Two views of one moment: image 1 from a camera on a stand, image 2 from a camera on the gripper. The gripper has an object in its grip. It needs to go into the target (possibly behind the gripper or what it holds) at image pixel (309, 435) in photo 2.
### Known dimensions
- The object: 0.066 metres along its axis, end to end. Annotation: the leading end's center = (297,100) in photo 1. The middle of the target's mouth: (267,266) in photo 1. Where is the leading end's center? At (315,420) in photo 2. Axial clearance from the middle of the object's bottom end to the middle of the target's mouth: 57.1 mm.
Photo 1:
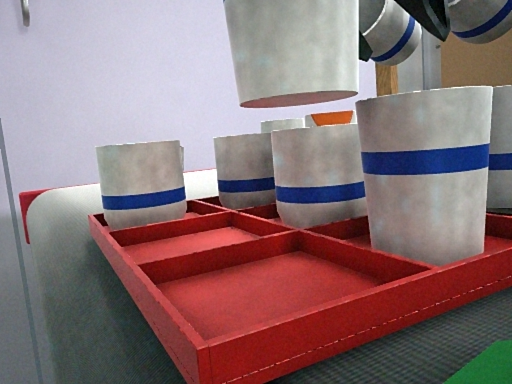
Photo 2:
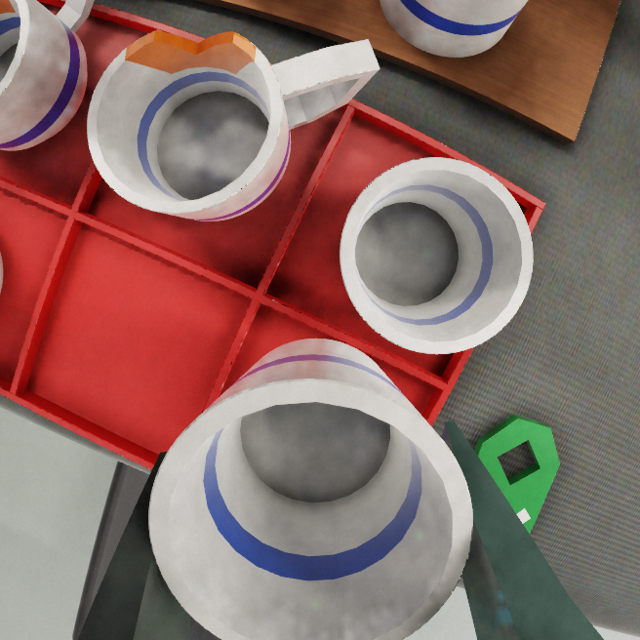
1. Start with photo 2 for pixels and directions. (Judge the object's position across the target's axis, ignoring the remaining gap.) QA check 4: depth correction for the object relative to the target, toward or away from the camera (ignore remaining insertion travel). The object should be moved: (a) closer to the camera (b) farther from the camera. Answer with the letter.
b
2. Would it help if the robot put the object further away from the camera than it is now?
Yes
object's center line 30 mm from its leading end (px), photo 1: (291,17)
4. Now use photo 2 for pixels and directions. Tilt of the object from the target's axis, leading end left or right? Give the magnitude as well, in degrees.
right, 1°
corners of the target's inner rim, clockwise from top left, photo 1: (136,264), (298,230), (433,268), (203,341)
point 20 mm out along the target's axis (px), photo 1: (262,210)
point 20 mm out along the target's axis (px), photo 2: (308,454)
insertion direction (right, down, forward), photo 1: [0.08, 0.99, 0.13]
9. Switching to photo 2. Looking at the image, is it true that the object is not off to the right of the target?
No
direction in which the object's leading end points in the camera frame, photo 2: [-0.01, -0.25, 0.97]
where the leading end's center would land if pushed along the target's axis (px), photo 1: (308,249)
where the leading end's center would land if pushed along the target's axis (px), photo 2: (316,373)
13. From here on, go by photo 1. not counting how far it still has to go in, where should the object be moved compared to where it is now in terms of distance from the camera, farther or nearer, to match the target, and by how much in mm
nearer, 18 mm
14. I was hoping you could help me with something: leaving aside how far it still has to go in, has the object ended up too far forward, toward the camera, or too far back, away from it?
back
